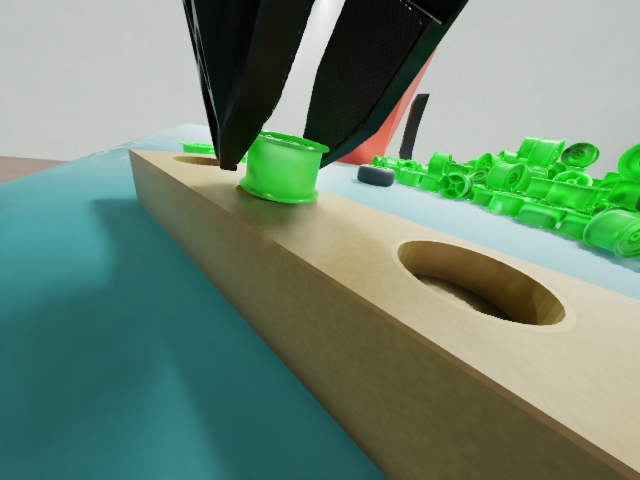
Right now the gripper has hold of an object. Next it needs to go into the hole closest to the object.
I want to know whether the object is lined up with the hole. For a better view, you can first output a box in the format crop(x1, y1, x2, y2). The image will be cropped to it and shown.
crop(210, 80, 380, 250)
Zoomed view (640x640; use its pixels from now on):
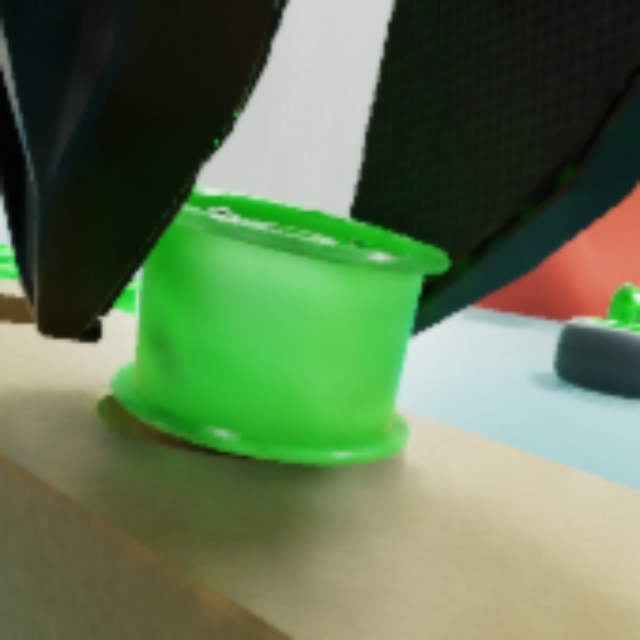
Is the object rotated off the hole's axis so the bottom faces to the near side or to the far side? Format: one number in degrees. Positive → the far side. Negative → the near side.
4
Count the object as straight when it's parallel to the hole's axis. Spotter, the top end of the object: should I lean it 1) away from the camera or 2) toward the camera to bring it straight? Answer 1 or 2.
1
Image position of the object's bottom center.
[265, 409]
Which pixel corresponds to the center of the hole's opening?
[253, 419]
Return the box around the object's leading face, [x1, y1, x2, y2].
[110, 363, 408, 466]
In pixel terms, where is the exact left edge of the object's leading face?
[111, 382]
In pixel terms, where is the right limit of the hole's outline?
[398, 435]
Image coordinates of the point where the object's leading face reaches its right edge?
[407, 434]
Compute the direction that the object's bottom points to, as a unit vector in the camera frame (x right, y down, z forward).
[-0.22, 0.86, 0.46]
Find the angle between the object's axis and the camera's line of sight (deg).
73
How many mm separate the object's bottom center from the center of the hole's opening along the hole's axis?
1 mm
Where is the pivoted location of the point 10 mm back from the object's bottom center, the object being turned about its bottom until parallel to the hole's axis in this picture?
[274, 292]
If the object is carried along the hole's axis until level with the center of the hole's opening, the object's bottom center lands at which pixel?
[264, 424]
